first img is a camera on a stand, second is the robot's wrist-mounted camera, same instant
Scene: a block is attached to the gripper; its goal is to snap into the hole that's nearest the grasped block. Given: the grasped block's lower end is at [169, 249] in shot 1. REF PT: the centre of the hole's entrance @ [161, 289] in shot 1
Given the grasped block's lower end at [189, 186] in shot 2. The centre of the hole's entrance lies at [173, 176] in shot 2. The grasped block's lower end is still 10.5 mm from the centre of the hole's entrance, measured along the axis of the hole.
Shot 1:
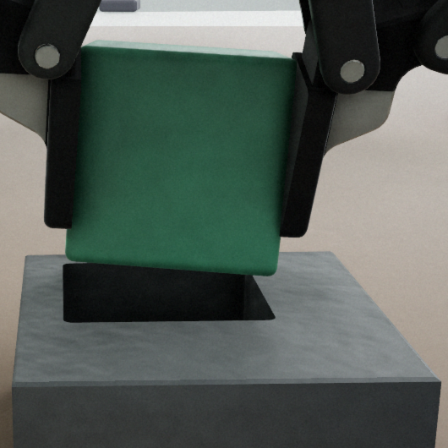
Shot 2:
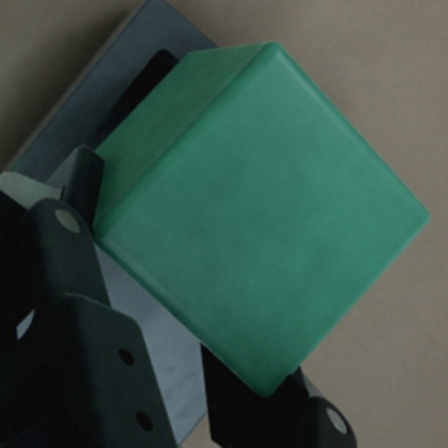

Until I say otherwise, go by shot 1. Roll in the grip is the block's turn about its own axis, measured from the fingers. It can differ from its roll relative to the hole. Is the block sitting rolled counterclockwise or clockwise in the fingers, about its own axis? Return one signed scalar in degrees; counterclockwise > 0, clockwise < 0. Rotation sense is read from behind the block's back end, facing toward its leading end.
-6

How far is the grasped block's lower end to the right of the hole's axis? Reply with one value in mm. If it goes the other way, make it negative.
2

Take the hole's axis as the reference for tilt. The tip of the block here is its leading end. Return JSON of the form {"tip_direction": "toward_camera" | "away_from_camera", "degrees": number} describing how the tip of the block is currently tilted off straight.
{"tip_direction": "toward_camera", "degrees": 4}

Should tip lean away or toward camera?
away

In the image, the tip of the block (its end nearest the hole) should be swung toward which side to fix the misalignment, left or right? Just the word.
right

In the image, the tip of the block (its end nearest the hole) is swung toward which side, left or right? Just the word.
left

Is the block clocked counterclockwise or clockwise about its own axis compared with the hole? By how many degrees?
5° clockwise
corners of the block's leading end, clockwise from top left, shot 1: [80, 224], [260, 237], [276, 278], [64, 262]
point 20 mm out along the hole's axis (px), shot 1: [162, 213]
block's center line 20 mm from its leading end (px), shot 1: [176, 170]
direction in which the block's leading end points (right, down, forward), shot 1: [-0.06, 0.96, 0.26]
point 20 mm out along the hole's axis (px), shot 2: [190, 188]
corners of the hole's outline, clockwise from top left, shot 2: [161, 45], [298, 162], [184, 301], [43, 192]
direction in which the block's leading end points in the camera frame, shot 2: [-0.21, -0.11, 0.97]
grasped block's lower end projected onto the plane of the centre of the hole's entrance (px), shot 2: [180, 180]
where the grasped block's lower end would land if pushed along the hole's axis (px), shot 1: [169, 288]
